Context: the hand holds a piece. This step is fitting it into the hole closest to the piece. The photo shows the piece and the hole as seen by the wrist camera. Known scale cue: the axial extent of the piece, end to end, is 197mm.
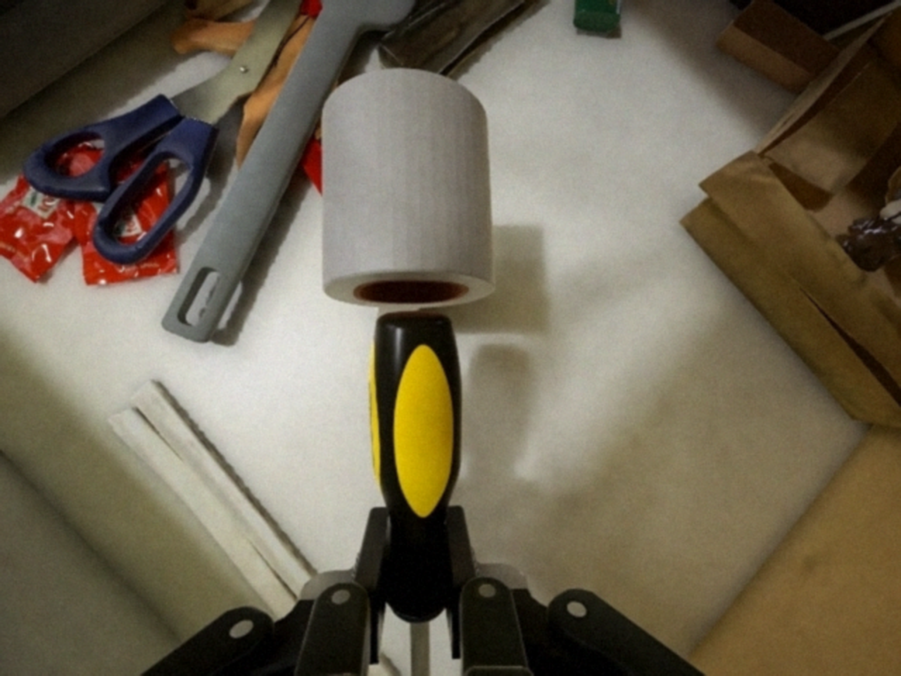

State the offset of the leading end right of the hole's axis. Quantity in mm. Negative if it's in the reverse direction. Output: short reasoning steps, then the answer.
Leading end at [413, 311], hole at [410, 293]
Gap along the axis ≈ 7.0 mm
Pushed straight in, it lands at [413, 287]
Its miss has a component of 2.4 px right
Scale that way ≈ 3.33 px/mm
Offset = 2.4 / 3.33 = 0.7 mm
Answer: 0.7
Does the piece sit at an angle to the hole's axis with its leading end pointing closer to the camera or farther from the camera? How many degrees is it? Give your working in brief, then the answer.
If it were straight, the piece would be seen about 80° from end-on
It's seen about 96° from end-on
Its tail end leans 96 - 80 = 16° farther from the camera, so its leading end points closer to the camera
Answer: 16° closer
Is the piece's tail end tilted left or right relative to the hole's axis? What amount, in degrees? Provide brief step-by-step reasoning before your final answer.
Leading end at [413, 311]
50 mm back along its center line: [416, 471]
If it were straight, that would be at [418, 489]
The difference has a component of 1.0 px left
At about 3.41 px/mm, that's 1.0 / 3.41 = 0.3 mm
Its tail end leans asin(0.3 / 50) = 0° that way
Answer: 0°
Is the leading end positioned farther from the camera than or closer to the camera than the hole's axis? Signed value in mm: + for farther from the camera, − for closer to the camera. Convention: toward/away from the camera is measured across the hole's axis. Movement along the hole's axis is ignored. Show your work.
Leading end at [413, 311], hole at [410, 293]
Gap along the axis ≈ 7.0 mm
Pushed straight in, it lands at [413, 287]
Its miss has a component of 5.9 px closer to the camera
Scale that way ≈ 0.73 px/mm
Offset = 5.9 / 0.73 = 8.1 mm
Answer: -8.1
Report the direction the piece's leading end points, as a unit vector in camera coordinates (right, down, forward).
[0.00, -0.99, -0.17]
